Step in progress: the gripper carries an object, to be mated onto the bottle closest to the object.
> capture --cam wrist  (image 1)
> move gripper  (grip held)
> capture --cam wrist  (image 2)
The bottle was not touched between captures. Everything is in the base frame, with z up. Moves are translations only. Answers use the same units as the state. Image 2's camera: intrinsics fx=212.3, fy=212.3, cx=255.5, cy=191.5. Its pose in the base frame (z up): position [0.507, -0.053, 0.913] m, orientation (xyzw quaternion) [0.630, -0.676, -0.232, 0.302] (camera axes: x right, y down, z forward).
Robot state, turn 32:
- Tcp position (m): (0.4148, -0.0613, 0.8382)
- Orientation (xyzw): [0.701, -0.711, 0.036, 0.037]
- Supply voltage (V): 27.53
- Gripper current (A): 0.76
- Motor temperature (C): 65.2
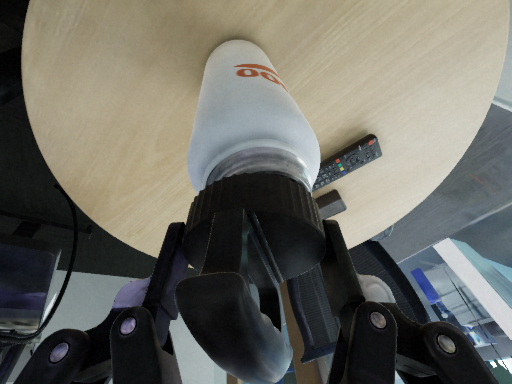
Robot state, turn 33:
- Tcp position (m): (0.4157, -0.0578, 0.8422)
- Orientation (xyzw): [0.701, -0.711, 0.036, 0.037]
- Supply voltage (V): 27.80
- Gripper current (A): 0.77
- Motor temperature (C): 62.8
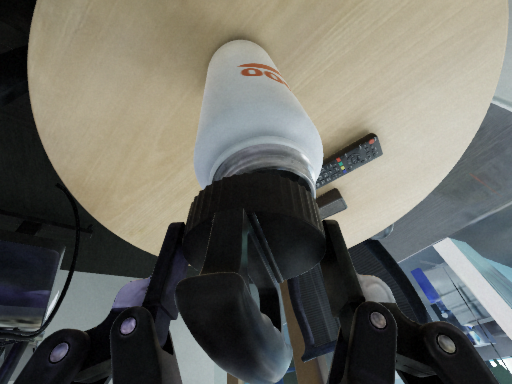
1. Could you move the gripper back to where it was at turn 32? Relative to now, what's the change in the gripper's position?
(-0.0009, -0.0035, -0.0040)
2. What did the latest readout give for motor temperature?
62.8 C
